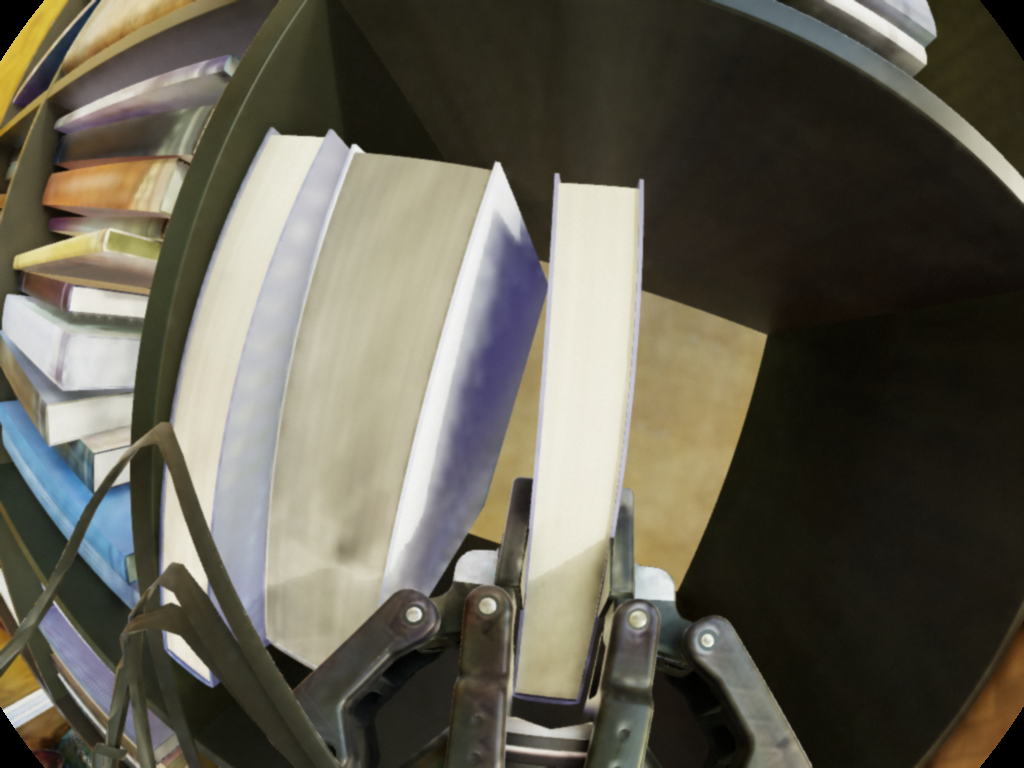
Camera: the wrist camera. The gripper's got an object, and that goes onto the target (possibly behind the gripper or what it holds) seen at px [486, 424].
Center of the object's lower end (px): [559, 409]
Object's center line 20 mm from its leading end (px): [596, 412]
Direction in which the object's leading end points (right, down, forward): [-0.98, -0.09, 0.16]
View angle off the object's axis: 87.4°
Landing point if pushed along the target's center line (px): [496, 390]
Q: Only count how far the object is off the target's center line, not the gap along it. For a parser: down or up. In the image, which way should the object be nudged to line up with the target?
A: down
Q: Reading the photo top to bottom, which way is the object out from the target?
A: Toward the top
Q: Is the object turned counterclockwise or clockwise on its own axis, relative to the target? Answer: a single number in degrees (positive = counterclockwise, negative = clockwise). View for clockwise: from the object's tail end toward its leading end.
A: +2.5
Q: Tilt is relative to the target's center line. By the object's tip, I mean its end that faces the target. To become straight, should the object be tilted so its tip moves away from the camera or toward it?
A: It should be tilted so its tip moves toward the camera.
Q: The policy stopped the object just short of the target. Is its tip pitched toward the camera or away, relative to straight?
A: Its tip is pitched away from the camera.
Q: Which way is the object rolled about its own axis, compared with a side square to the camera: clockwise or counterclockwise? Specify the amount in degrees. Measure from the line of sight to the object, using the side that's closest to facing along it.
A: Counterclockwise, 10.2°
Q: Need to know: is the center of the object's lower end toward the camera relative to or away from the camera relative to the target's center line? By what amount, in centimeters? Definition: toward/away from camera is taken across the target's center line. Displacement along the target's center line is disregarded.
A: Hard to tell from this view: probably between 1.20 cm toward and 0.30 cm away. A closer look or another angle would help.
